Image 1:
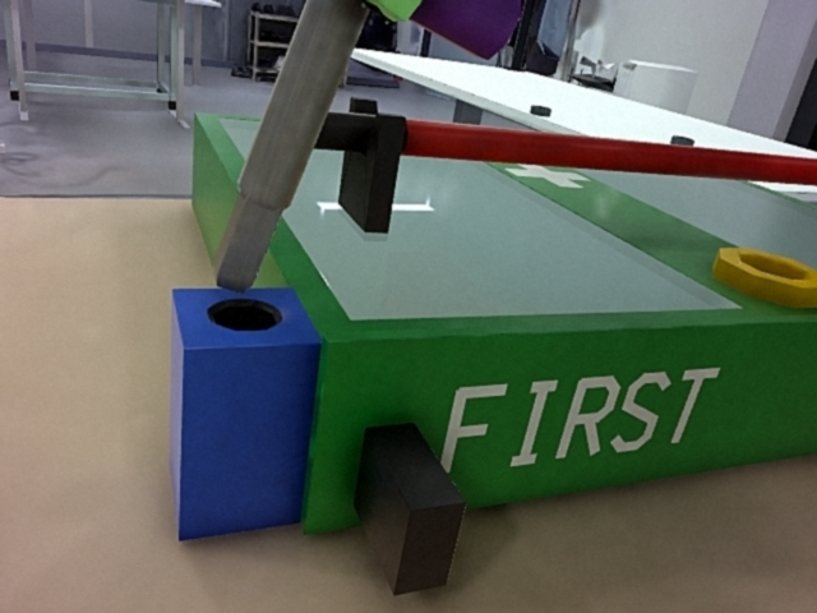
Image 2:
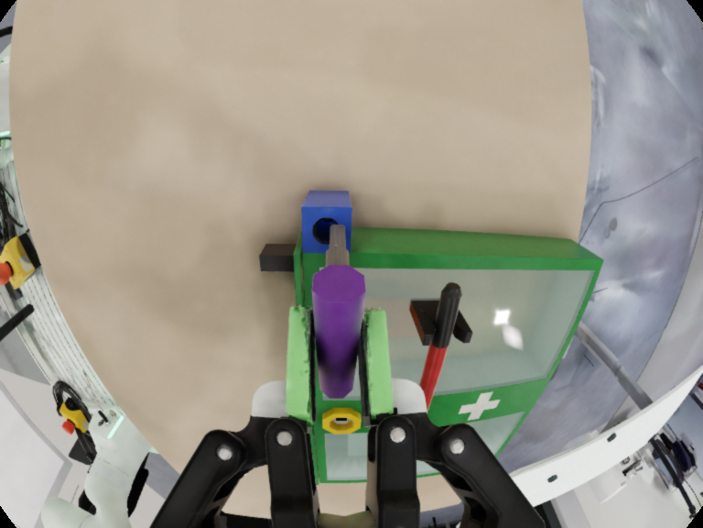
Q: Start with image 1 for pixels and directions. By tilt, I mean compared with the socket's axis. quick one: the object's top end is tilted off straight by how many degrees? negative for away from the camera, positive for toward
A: -3°

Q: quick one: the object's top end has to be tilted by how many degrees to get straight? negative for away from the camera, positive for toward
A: +3°

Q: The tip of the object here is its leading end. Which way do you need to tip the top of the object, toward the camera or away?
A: toward

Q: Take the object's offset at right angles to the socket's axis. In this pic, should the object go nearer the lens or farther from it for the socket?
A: Nearer

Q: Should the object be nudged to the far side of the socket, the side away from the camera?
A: No

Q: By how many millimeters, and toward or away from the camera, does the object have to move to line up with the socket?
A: 6 mm toward the camera.

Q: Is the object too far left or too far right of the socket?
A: left

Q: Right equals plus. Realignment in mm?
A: 4 mm

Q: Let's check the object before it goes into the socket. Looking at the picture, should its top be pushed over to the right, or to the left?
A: Left
